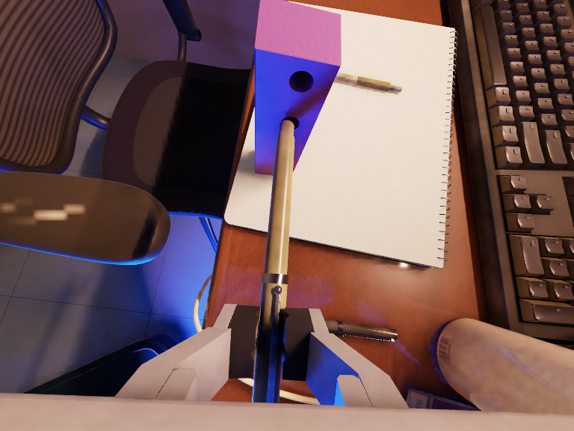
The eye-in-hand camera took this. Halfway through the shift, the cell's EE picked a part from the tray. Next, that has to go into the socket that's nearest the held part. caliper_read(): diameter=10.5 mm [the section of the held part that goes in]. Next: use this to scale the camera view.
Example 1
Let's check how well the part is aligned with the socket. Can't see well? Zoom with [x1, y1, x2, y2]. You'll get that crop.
[240, 80, 350, 190]
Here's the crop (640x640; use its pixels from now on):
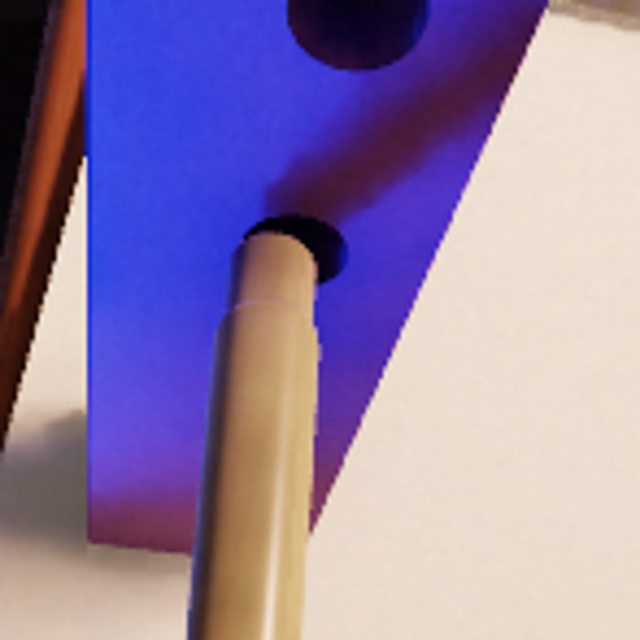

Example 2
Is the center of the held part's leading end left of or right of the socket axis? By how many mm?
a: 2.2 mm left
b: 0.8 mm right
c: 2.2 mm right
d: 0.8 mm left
a

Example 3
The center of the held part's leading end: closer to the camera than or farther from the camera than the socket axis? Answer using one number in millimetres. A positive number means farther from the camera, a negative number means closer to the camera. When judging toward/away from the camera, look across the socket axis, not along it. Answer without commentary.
-4.1

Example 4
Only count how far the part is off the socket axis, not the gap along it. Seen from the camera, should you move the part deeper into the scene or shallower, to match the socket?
Deeper

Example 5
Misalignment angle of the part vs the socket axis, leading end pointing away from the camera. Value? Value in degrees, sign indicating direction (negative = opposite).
7

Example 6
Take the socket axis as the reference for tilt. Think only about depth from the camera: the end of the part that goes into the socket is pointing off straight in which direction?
Away from the camera
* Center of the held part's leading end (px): (272, 263)
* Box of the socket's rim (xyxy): [239, 214, 349, 288]
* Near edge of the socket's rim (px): (297, 214)
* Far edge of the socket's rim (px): (291, 288)
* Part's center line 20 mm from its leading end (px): (260, 425)
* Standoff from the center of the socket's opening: 4.5 mm
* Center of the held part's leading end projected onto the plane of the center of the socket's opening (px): (275, 225)
